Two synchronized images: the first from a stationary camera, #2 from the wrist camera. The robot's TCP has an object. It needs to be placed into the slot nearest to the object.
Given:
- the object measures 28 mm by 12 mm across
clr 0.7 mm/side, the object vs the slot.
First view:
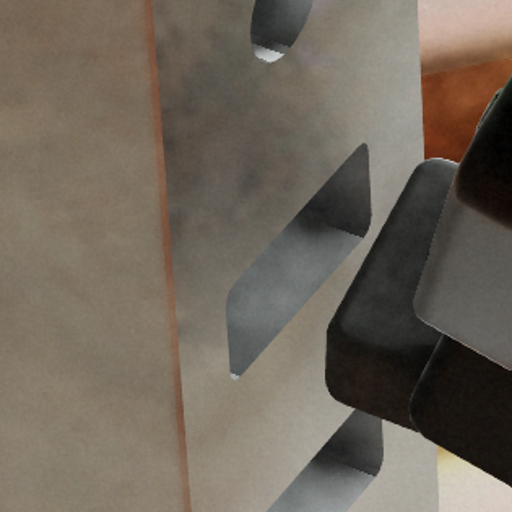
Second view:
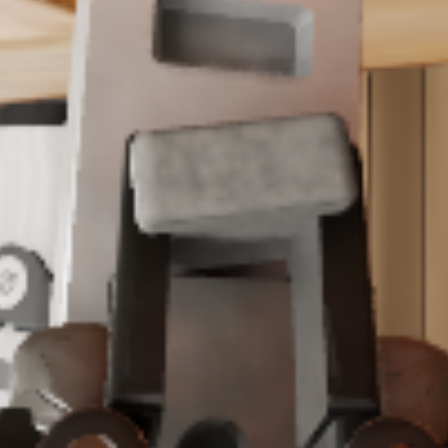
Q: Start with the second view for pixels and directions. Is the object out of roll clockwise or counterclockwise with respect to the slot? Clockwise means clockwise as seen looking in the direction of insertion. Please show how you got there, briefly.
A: Across its leading end, its midline runs from x=135, y=241 to x=299, y=222
Matched to the slot, that would run from x=135, y=227 to x=300, y=235
So it's rolled about 9° counterclockwise
So: counterclockwise

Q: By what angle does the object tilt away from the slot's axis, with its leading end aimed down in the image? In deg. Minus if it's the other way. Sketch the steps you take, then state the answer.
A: Leading end at x=218, y=231
30 mm back along its center line: x=237, y=186
If it were straight, that would be at x=266, y=220
The difference has a component of 33.0 px up in the image
At about 7.44 px/mm, that's 33.0 / 7.44 = 4.4 mm
Its back end leans asin(4.4 / 30) = 8° that way, so its leading end points down in the image
So: 8

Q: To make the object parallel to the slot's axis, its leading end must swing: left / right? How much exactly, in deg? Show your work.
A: Leading end at x=218, y=231
30 mm back along its center line: x=237, y=186
If it were straight, that would be at x=266, y=220
The difference has a component of 27.7 px left
At about 7.19 px/mm, that's 27.7 / 7.19 = 3.9 mm
Its back end leans asin(3.9 / 30) = 7° that way, so its leading end points right
So: left, 7°

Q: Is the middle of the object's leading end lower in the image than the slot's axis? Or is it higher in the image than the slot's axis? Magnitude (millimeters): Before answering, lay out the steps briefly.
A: Leading end at x=218, y=231, slot at x=224, y=238
Gap along the axis ≈ 7.1 mm
Pushed straight in, it lands at x=209, y=233
Its miss has a component of 4.5 px up in the image
Scale that way ≈ 5.92 px/mm
Offset = 4.5 / 5.92 = 0.8 mm
So: higher, 0.8 mm

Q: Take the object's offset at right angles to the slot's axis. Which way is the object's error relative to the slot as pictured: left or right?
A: Left

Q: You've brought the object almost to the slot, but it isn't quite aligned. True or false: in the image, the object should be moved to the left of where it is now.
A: False
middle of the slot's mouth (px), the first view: x=299, y=260
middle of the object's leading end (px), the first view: x=369, y=271
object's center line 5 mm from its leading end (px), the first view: x=412, y=287
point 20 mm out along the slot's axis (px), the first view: x=461, y=321
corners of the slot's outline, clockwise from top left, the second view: x=142, y=193, x=307, y=205, x=305, y=282, x=136, y=273
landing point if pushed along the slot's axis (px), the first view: x=313, y=250
